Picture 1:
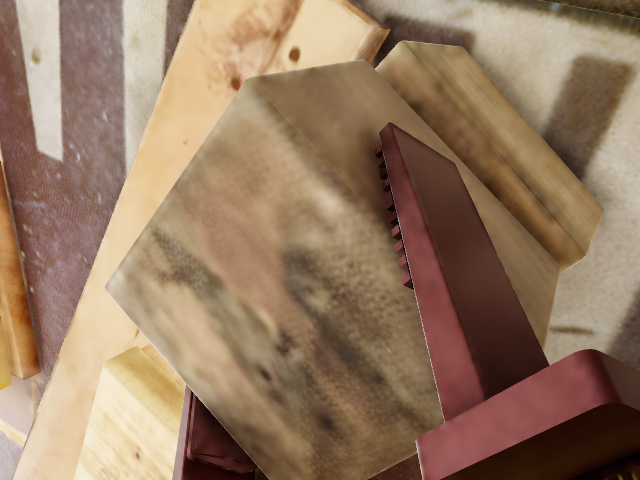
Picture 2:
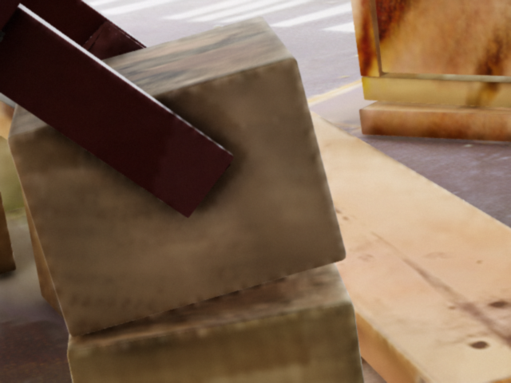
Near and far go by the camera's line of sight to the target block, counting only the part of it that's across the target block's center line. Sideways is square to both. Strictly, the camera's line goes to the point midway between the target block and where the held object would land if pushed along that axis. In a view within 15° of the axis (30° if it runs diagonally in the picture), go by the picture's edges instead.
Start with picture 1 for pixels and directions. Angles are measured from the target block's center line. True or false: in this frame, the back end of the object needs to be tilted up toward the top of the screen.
True
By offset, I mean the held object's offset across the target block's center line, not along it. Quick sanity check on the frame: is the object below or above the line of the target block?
Below
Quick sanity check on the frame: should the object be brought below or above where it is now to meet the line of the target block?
Above
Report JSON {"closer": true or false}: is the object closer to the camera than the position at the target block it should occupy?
{"closer": false}
